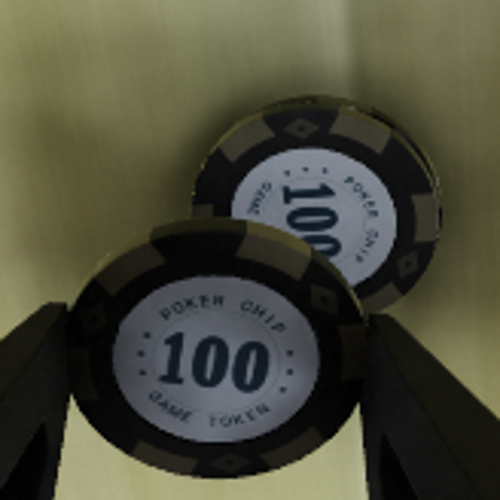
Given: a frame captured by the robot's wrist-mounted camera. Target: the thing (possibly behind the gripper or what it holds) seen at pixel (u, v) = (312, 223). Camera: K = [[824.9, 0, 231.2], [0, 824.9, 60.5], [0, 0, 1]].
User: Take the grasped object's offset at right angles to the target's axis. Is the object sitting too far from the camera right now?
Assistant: Yes
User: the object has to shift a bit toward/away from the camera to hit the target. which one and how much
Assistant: toward, 4 mm
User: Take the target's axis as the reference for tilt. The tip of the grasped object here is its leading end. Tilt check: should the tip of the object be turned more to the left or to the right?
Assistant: right
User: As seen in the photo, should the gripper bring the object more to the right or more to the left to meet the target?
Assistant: It should bring it more to the right.
